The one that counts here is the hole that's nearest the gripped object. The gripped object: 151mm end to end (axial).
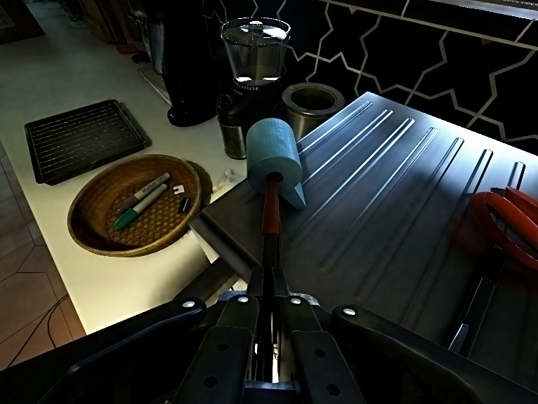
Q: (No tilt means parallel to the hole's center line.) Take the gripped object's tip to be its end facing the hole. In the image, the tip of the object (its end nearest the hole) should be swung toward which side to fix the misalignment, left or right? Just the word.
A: left
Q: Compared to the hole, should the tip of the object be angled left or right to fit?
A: Left.
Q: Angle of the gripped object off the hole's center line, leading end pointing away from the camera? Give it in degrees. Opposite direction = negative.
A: -13
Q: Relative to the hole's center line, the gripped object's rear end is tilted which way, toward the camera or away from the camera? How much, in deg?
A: Away, 13°
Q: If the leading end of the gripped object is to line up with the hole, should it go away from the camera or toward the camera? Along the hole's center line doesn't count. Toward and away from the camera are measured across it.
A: Toward
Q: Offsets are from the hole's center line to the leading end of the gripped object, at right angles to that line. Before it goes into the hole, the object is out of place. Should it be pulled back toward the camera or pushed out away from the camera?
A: Pulled back
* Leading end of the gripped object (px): [272, 182]
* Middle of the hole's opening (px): [274, 177]
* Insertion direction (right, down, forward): [-0.08, -0.80, 0.59]
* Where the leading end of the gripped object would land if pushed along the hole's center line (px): [272, 180]
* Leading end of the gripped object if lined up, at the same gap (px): [275, 180]
